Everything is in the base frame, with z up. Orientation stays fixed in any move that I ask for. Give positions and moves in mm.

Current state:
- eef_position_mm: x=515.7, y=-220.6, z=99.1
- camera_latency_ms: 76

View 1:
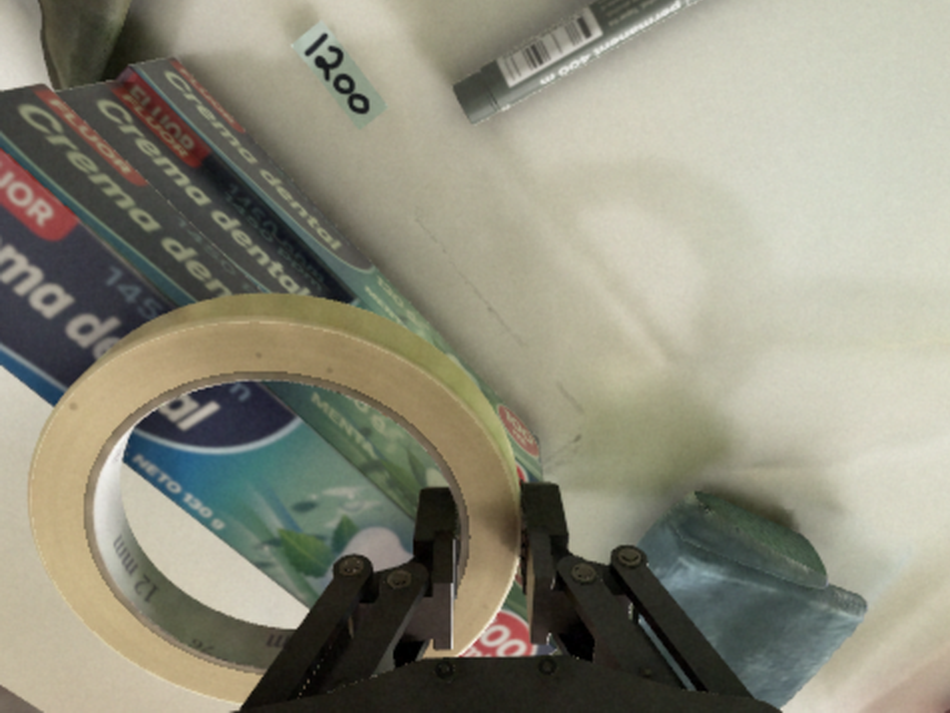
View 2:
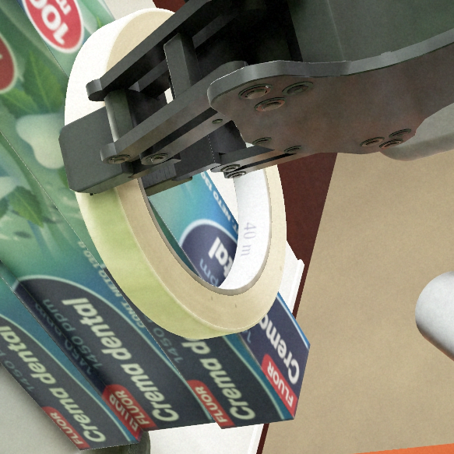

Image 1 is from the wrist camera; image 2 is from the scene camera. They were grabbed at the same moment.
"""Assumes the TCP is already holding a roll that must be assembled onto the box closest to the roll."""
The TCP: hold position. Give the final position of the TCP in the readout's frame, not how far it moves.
x=515.7, y=-220.6, z=99.1
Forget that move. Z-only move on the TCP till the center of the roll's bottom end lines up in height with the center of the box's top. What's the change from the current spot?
x=0.0, y=0.0, z=-1.3
